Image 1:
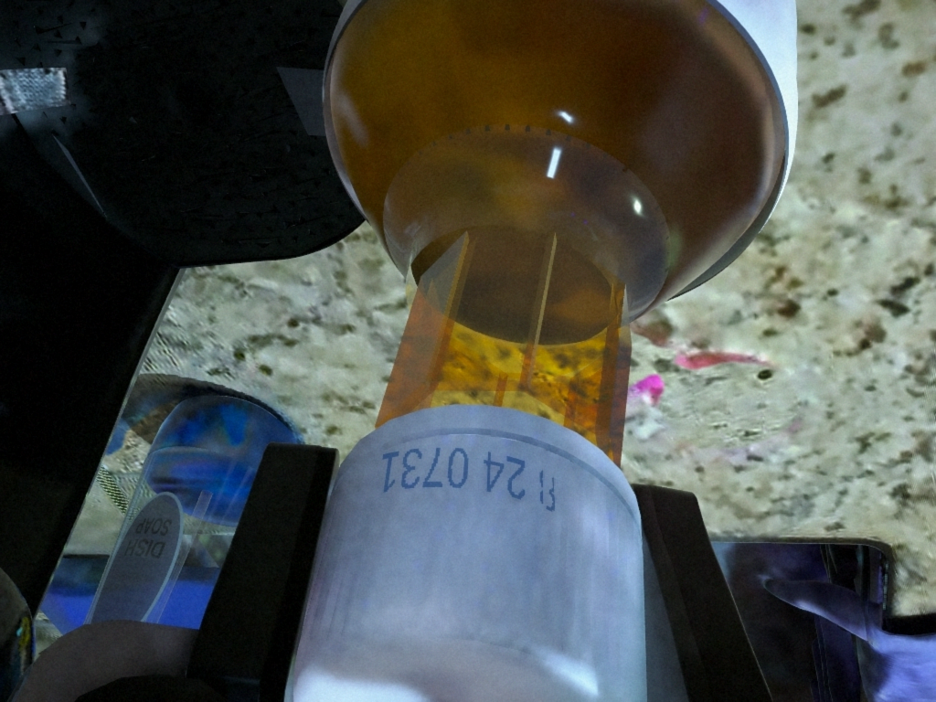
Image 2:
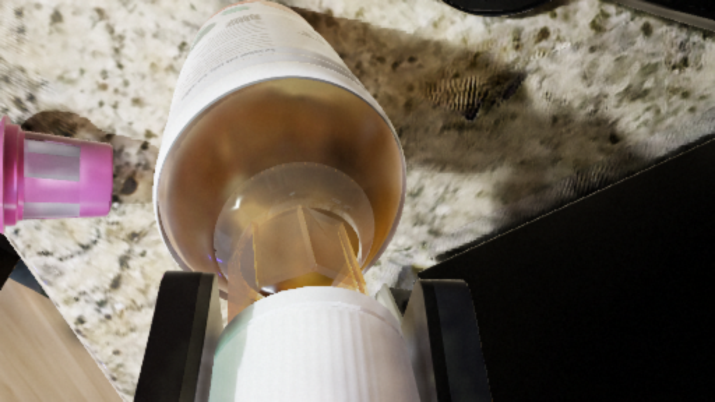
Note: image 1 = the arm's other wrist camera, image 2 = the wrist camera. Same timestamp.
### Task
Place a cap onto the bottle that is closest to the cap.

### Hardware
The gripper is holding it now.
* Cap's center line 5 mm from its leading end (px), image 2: (313, 383)

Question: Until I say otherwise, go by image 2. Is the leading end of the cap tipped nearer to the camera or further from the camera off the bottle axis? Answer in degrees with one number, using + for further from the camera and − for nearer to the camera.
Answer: -8

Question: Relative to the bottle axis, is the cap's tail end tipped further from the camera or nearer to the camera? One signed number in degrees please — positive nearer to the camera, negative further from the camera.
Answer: -8

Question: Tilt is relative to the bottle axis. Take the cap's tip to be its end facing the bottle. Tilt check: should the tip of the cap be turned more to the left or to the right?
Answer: left

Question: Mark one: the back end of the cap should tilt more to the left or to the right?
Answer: right
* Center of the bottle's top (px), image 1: (496, 460)

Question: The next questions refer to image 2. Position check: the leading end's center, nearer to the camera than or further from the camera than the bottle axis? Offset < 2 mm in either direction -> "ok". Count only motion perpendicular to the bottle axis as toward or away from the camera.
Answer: ok
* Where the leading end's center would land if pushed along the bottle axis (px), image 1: (496, 461)
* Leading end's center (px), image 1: (484, 520)
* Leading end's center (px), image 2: (311, 357)
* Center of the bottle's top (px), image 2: (305, 328)
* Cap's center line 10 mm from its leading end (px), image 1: (473, 603)
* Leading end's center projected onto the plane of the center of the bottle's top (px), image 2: (305, 328)
